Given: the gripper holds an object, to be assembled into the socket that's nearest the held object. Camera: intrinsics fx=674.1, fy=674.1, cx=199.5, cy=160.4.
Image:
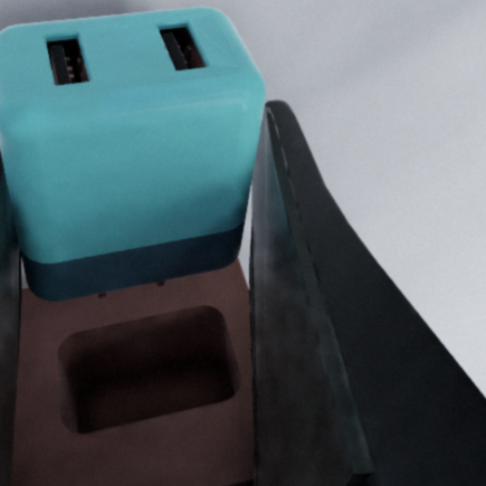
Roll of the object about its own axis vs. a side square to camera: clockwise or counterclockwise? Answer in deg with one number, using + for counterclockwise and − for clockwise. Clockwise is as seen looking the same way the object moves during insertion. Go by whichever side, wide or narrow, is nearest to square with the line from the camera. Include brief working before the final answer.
Across its leading end, its midline runs from (97, 291) to (161, 278)
Square to the camera, that would run from (96, 285) to (162, 283)
So it's rolled about 11° counterclockwise
=> 11

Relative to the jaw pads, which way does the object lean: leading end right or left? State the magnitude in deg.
0°

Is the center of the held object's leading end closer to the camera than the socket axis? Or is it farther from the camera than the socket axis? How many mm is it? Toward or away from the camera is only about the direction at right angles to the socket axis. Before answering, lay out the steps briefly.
Leading end at (129, 284), socket at (146, 364)
Gap along the axis ≈ 30.2 mm
Pushed straight in, it lands at (147, 364)
Its miss has a component of 0.5 px farther from the camera
Scale that way ≈ 3.49 px/mm
Offset = 0.5 / 3.49 = 0.1 mm
=> Farther, 0.1 mm

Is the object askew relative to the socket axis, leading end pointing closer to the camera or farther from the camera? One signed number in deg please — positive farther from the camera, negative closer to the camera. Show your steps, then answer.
If it were straight, the object would be seen about 41° from end-on
It's seen about 35° from end-on
Its tail end leans 41 - 35 = 6° closer to the camera, so its leading end points farther from the camera
=> 6

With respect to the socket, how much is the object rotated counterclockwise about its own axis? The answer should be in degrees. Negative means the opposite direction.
4

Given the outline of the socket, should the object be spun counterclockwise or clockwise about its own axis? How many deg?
Clockwise, 4°

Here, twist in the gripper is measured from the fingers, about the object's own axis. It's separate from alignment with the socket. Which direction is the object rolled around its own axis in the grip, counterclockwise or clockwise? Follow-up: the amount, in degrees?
Counterclockwise, 12°

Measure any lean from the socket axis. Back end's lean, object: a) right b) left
a
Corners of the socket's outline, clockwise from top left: (56, 336), (219, 301), (247, 395), (61, 439)
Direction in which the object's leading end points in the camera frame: [-0.06, 0.71, 0.70]
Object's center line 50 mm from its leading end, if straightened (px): (87, 93)
